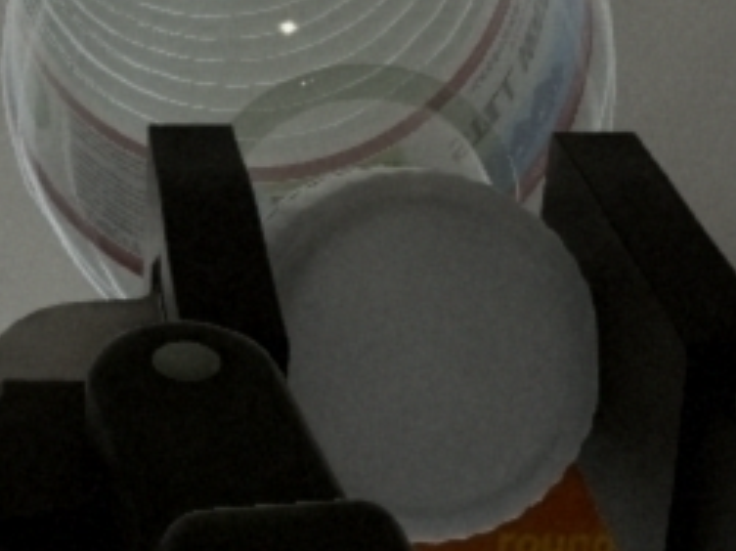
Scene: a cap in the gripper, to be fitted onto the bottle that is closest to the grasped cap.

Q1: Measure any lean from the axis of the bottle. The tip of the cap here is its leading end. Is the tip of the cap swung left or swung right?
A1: It's swung left.

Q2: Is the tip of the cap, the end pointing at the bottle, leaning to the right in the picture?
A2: No

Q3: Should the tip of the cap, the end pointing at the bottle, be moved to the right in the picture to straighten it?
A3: Yes

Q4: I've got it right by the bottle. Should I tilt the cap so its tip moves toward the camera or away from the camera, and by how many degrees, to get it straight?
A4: Tip toward the camera, 23.5°

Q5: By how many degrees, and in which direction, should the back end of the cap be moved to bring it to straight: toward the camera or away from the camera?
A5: 23.5°, away from the camera
